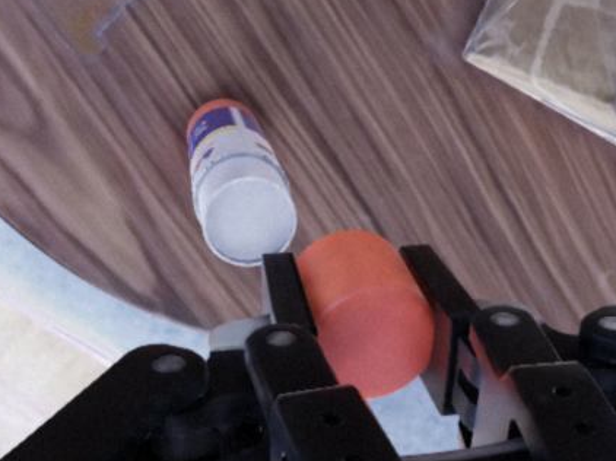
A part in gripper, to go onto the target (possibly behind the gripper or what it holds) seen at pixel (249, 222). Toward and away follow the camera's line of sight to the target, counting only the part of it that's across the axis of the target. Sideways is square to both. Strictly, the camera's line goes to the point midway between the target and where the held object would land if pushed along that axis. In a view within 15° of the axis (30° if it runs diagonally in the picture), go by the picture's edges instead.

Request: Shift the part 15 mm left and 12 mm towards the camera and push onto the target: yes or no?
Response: No. Tilt the part's tail end 2 degrees right and 4 degrees towards the camera, pivoting on its leading end. Then make that move, and slide it straight on.
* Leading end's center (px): (346, 284)
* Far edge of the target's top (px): (267, 262)
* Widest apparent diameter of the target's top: 95 px
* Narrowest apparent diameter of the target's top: 88 px
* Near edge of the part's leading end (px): (326, 234)
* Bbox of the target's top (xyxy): [201, 176, 296, 266]
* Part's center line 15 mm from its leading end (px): (361, 319)
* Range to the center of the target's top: 19.1 cm
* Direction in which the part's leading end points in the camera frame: [-0.06, -0.29, 0.95]
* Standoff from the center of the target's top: 28 mm
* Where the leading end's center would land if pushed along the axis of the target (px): (322, 239)
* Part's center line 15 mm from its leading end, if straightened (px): (362, 314)
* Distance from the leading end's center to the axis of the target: 19 mm
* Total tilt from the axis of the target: 5 degrees
